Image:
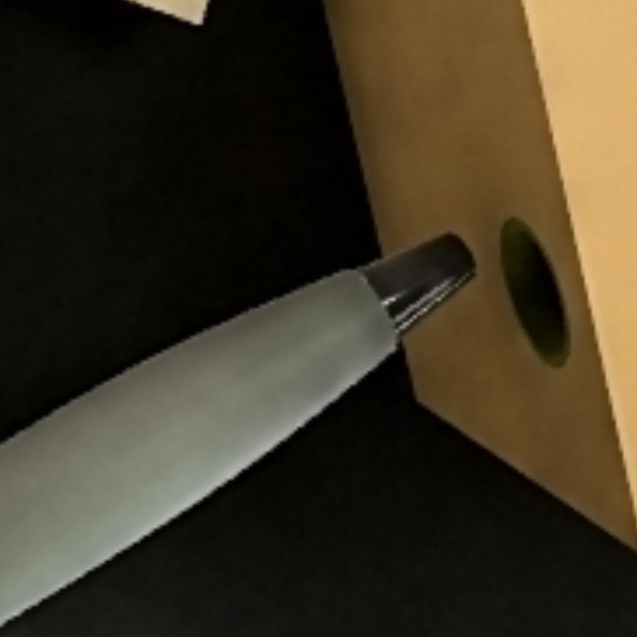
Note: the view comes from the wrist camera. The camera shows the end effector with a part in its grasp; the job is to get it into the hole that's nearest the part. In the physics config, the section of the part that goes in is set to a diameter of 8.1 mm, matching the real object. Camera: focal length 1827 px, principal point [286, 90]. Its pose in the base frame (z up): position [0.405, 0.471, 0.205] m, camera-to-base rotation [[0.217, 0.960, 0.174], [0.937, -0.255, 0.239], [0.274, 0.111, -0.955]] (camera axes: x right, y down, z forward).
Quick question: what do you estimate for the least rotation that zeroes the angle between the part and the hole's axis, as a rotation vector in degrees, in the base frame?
[5, 0, -13]

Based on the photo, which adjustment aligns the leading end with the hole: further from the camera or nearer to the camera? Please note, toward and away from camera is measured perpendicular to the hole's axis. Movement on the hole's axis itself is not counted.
nearer

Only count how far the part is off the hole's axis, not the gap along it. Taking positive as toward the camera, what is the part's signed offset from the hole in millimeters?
-5 mm

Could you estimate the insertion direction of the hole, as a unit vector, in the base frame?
[0.00, 1.00, 0.00]

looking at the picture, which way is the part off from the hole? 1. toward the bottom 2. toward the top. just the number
2

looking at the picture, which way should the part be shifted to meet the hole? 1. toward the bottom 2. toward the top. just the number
1

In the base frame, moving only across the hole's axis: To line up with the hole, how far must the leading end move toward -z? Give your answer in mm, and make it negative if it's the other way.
-6
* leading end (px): [463, 253]
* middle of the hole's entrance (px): [534, 292]
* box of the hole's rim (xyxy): [504, 226, 565, 359]
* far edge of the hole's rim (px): [512, 298]
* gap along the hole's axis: 3 mm
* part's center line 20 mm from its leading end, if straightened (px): [213, 328]
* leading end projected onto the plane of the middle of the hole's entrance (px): [496, 243]
